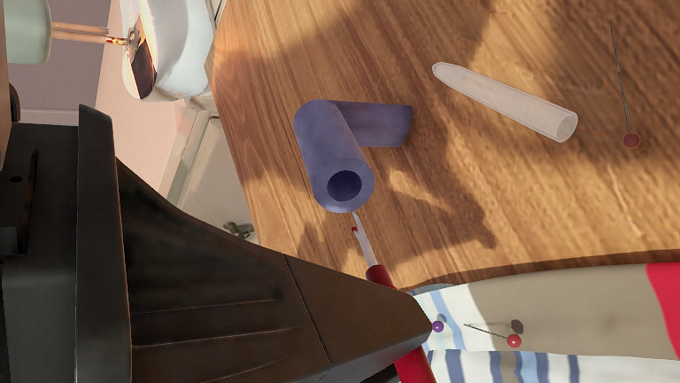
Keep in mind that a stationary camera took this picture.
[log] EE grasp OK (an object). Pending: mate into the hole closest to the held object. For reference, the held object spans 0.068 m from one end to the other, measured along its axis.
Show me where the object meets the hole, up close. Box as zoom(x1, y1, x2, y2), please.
zoom(270, 120, 440, 290)
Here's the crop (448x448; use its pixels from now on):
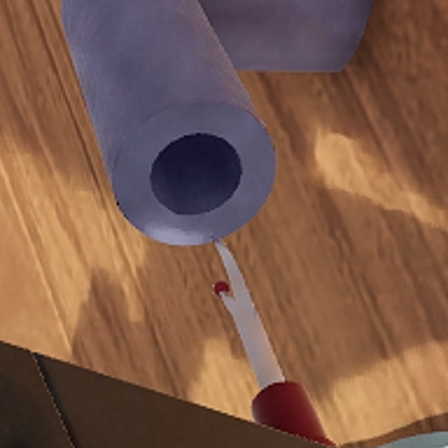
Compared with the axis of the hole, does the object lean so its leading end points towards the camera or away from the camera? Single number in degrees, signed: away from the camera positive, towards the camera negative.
-4.3
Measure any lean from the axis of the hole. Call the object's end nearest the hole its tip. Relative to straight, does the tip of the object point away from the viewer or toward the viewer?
toward
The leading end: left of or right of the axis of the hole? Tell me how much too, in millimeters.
0.6 mm left
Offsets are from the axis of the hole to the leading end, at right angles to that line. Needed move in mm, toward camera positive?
-0.9 mm
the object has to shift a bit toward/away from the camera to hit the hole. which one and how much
away, 0.9 mm
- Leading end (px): x=214, y=232
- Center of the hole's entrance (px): x=196, y=175
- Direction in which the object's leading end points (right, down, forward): [-0.21, -0.56, 0.80]
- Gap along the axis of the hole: 14.4 mm
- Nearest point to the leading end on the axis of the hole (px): x=221, y=236
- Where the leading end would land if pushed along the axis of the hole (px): x=189, y=171
